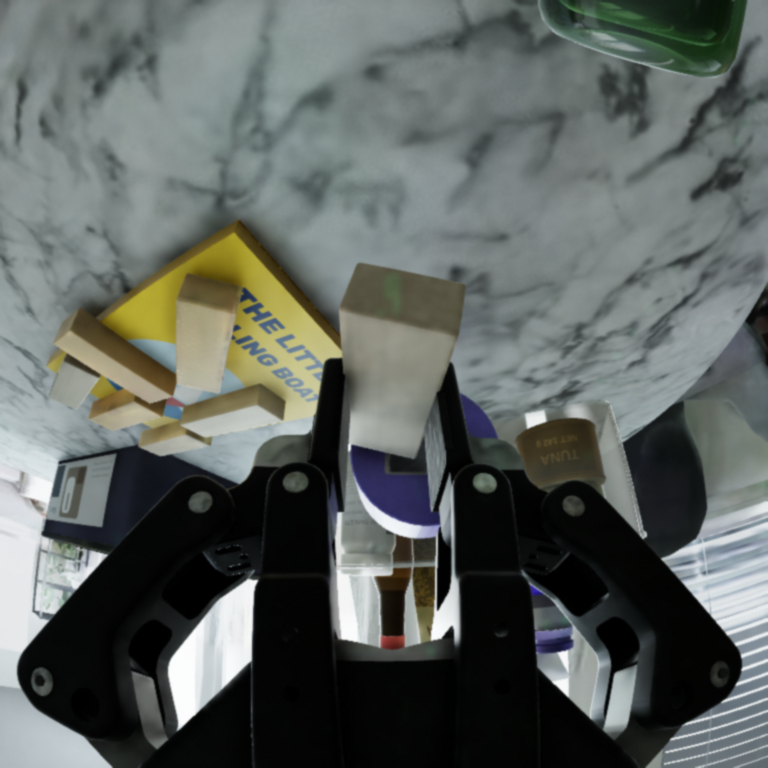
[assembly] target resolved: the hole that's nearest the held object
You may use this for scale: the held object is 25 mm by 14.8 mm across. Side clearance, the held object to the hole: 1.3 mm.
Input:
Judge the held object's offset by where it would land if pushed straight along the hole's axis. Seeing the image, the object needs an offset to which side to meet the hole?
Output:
The right
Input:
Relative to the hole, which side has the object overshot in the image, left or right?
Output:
Left
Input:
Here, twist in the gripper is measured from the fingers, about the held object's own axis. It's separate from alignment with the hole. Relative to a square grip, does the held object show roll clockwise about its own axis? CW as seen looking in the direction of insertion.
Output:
yes
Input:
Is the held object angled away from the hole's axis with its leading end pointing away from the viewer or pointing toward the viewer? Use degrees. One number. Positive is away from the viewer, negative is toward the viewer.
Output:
-1
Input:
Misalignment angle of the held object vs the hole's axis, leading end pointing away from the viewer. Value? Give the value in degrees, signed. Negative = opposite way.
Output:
-1
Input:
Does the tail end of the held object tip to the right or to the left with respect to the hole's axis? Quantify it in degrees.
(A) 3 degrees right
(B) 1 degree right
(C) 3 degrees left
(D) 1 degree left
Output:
A
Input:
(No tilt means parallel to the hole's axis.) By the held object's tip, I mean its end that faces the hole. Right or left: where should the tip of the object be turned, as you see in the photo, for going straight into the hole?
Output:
right
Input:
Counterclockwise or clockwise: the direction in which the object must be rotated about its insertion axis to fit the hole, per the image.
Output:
counterclockwise
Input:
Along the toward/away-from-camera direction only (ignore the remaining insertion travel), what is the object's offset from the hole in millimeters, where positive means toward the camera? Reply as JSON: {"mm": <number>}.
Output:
{"mm": -3.8}
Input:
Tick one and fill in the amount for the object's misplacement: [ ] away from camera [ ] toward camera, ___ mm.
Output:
Away from camera, 3.8 mm
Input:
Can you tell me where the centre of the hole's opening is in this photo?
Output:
(426, 449)
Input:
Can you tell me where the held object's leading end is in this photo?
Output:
(386, 433)
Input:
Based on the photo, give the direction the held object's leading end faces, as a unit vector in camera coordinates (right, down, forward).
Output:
[-0.05, 0.50, 0.87]
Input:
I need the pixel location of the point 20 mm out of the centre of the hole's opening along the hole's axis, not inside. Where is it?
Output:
(432, 428)
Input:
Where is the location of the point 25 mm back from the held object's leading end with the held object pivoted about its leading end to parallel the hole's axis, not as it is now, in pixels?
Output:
(385, 403)
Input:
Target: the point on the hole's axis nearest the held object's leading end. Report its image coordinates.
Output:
(427, 448)
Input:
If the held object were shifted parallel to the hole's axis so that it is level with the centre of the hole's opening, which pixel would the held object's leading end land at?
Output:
(386, 435)
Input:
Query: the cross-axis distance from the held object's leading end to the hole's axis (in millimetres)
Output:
16.0
